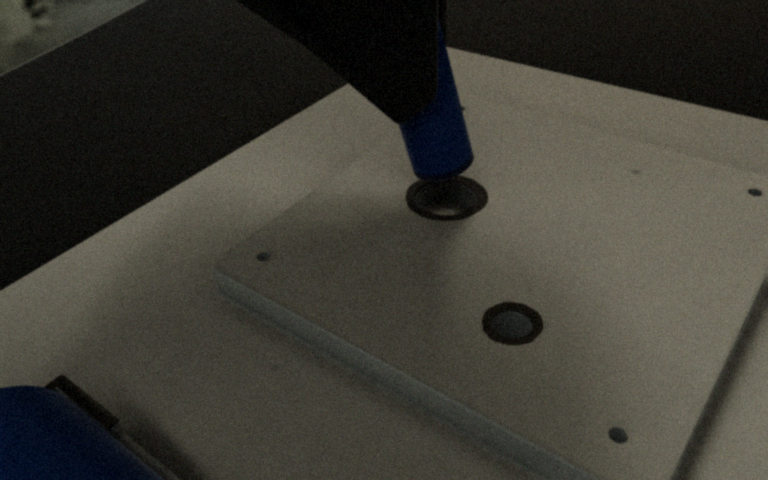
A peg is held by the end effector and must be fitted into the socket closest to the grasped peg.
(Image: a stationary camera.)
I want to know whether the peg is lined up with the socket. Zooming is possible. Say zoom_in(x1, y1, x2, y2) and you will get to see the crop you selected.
zoom_in(360, 70, 540, 250)
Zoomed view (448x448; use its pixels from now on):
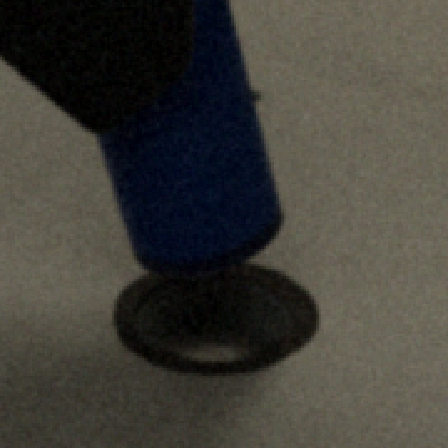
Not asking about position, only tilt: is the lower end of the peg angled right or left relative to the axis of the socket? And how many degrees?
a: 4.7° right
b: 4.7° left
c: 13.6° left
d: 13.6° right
d
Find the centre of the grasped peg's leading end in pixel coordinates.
(208, 236)
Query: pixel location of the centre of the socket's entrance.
(213, 314)
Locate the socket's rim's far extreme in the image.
(213, 270)
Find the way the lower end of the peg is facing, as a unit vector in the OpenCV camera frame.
[0.29, 0.77, 0.57]
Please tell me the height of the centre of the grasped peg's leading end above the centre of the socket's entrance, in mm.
9.9 mm
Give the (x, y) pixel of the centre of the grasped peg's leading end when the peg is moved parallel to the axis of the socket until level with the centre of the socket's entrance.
(209, 314)
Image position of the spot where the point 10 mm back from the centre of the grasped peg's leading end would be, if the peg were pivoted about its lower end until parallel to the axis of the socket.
(208, 152)
